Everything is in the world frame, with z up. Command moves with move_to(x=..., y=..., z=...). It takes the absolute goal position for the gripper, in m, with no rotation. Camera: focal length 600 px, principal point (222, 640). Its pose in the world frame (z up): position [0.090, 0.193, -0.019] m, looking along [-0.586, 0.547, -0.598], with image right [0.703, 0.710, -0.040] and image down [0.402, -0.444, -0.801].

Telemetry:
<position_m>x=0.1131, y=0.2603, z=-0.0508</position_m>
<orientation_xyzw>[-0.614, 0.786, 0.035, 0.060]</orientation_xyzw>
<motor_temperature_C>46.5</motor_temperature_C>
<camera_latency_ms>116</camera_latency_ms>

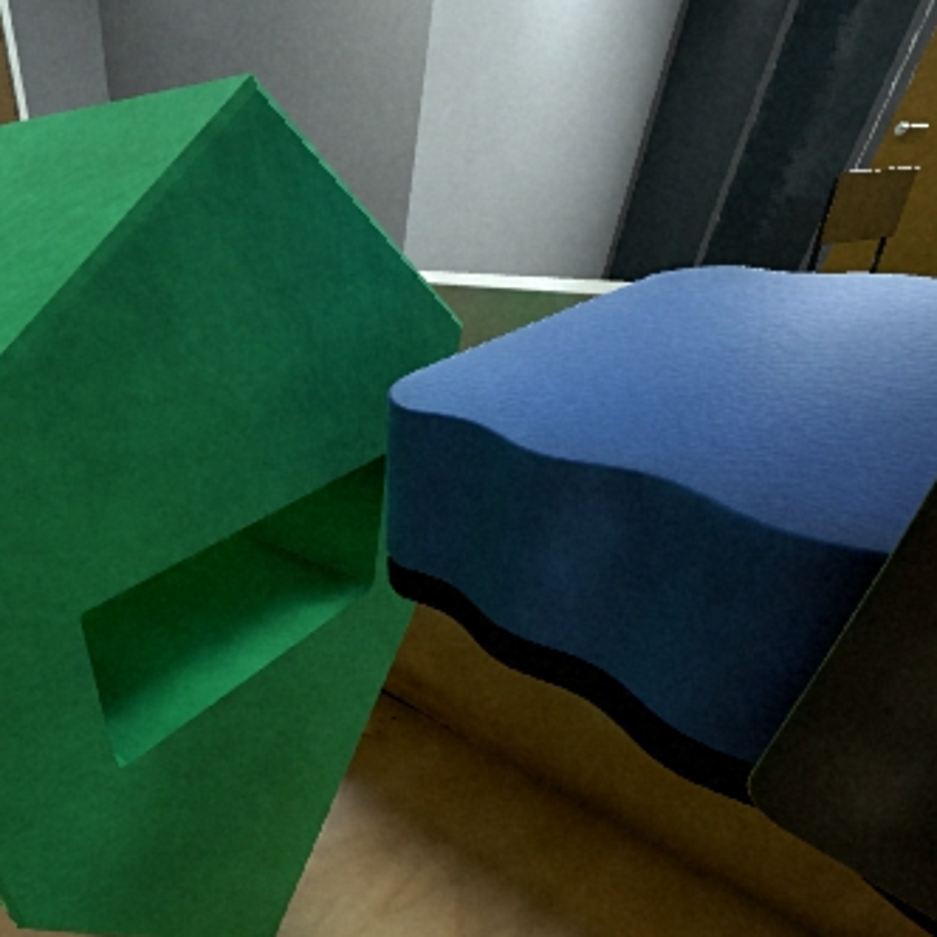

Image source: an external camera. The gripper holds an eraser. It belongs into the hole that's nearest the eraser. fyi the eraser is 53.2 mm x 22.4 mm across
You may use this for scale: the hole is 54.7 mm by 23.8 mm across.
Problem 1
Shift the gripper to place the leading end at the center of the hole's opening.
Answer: move_to(x=0.0964, y=0.2320, z=-0.0709)

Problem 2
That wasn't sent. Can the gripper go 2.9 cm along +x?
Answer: move_to(x=0.1421, y=0.2603, z=-0.0508)
